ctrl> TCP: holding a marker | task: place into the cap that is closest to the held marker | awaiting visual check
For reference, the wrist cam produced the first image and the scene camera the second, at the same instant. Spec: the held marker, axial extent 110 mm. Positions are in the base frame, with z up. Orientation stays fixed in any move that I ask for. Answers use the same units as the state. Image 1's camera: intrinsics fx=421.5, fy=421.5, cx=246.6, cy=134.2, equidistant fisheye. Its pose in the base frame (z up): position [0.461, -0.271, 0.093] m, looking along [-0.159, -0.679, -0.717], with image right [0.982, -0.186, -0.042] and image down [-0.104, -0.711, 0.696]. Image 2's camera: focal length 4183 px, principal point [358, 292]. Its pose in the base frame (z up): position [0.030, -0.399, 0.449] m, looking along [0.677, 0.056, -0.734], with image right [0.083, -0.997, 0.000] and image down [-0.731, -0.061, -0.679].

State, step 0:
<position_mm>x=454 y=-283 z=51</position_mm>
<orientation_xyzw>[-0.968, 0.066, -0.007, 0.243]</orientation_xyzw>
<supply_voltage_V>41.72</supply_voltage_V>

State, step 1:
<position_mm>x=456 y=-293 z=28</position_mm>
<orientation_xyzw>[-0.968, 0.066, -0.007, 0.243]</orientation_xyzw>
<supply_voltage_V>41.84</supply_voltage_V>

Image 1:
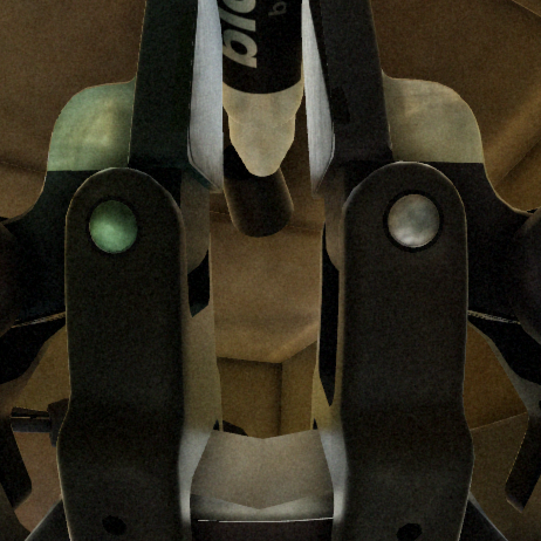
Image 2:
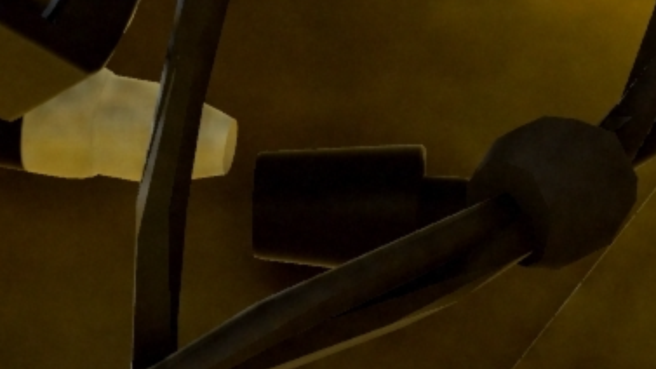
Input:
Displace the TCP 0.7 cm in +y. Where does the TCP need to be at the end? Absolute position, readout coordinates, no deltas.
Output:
x=456 y=-286 z=28
